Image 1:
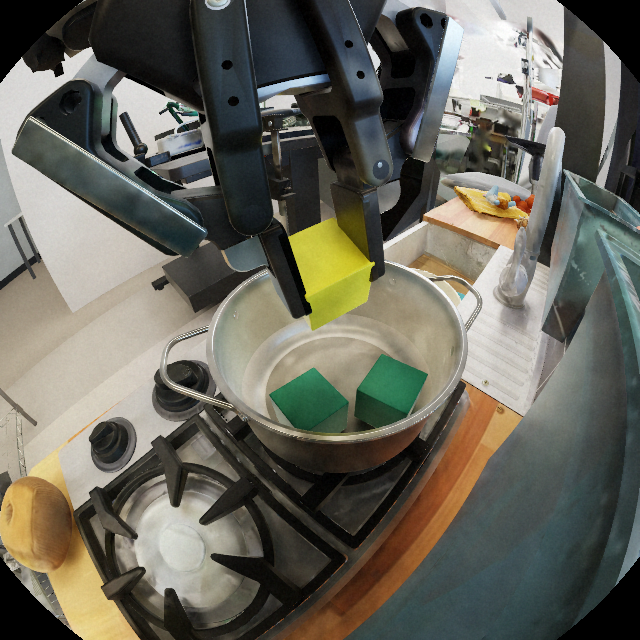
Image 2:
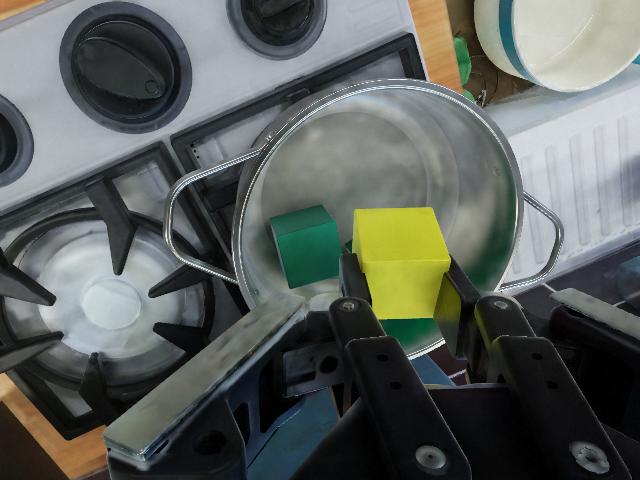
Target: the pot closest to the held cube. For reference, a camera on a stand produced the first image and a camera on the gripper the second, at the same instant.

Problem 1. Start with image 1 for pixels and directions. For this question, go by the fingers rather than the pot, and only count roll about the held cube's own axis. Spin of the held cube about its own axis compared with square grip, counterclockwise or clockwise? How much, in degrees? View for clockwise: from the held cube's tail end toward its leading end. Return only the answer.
Counterclockwise, 1°

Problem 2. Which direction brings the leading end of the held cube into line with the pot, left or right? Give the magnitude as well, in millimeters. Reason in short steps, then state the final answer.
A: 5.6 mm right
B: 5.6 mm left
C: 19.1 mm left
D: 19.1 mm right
Leading end at (324, 292), pot at (336, 316)
Gap along the axis ≈ 12.4 mm
Pushed straight in, it lands at (325, 312)
Its miss has a component of 11.4 px left
Scale that way ≈ 2.04 px/mm
Offset = 11.4 / 2.04 = 5.6 mm
Answer: A

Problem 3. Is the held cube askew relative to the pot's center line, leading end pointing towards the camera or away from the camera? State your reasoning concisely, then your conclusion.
If it were straight, the held cube would be seen about 53° from end-on
It's seen about 32° from end-on
Its tail end leans 53 - 32 = 21° towards the camera, so its leading end points away from the camera
Answer: Away

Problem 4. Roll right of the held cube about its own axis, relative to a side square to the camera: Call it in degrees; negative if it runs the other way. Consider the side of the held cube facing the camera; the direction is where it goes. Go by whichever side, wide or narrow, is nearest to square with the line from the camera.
27

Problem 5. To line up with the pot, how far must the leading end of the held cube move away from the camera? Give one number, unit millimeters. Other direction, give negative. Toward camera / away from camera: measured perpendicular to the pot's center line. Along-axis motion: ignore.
-3.3

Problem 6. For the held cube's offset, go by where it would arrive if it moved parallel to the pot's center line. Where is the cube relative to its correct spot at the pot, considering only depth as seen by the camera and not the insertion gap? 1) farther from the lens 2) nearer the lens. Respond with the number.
1
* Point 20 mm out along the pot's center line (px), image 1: (336, 283)
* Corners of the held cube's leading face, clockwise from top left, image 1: (282, 284), (334, 258), (367, 301), (312, 332)
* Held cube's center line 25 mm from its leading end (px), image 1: (322, 258)
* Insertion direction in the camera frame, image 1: [0.04, 0.73, 0.68]
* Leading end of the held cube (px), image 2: (389, 237)
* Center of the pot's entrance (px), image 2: (386, 238)
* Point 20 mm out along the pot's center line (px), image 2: (404, 257)
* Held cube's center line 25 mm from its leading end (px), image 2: (400, 283)
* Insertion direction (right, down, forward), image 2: [-0.22, -0.37, 0.91]
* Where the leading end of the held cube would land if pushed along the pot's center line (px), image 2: (379, 226)

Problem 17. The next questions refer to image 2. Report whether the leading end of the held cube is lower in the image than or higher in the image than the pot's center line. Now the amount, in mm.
Higher, 5.6 mm

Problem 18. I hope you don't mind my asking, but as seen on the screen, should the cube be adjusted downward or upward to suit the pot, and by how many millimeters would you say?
Downward, 5.6 mm
